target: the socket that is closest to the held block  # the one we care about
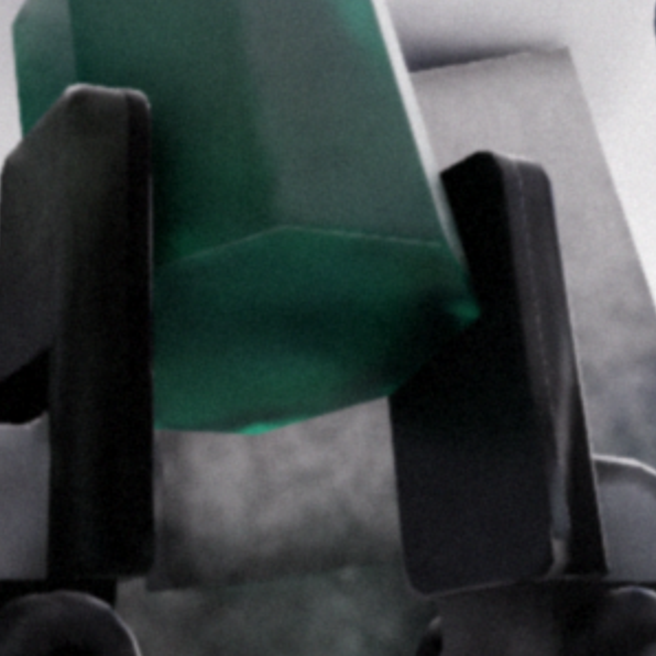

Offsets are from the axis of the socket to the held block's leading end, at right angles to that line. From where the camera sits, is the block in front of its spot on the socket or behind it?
behind
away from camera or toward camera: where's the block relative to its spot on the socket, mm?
away from camera, 2.3 mm
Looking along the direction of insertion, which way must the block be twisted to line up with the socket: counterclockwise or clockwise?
clockwise
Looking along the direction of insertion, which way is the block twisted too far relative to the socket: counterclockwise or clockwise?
counterclockwise
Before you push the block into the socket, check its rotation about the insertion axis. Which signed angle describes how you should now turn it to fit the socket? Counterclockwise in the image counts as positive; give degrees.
-3°
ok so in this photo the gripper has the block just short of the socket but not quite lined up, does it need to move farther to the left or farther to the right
farther to the left
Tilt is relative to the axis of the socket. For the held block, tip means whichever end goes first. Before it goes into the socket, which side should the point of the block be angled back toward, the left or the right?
It should be angled back toward the left.
